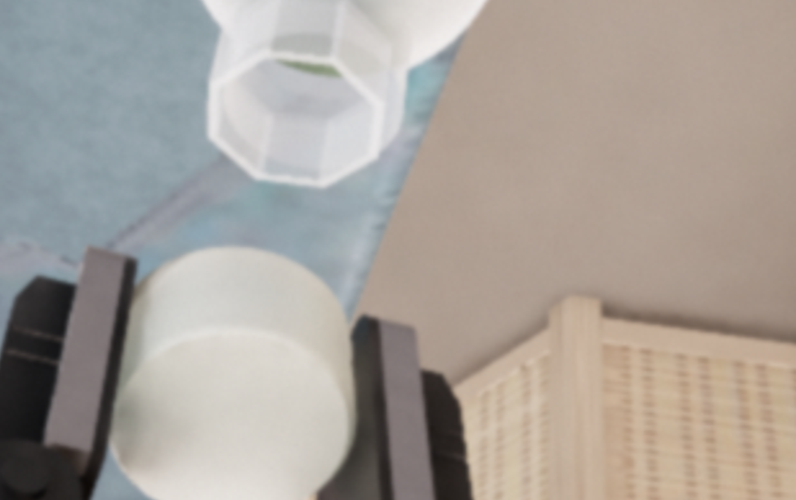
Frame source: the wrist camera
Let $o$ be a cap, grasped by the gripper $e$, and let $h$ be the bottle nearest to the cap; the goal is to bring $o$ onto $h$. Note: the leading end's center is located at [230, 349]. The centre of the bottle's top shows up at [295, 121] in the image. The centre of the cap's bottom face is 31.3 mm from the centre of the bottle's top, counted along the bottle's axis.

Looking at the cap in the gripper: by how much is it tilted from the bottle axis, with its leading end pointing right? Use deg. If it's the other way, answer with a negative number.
-6

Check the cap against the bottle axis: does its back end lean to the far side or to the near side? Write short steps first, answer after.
If it were straight, the cap would be seen about 52° from end-on
It's seen about 35° from end-on
Its back end leans 52 - 35 = 17° to the near side, so its leading end points to the far side
Final answer: Near side

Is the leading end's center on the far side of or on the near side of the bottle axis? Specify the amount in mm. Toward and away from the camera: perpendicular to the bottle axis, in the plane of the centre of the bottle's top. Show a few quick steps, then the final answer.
Leading end at [230, 349], bottle at [295, 121]
Gap along the axis ≈ 31.3 mm
Pushed straight on, it lands at [262, 183]
Its miss has a component of 67.2 px to the far side
Scale that way ≈ 5.07 px/mm
Offset = 67.2 / 5.07 = 13.3 mm
Final answer: 13.3 mm to the far side

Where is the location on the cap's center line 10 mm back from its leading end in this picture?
[230, 395]

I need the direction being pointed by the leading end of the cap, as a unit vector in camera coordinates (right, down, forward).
[-0.02, -0.52, 0.85]

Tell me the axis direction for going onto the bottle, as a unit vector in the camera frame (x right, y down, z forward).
[0.13, -0.73, 0.67]

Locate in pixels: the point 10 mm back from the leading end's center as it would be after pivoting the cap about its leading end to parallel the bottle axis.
[219, 410]

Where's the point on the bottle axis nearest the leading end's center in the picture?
[266, 289]
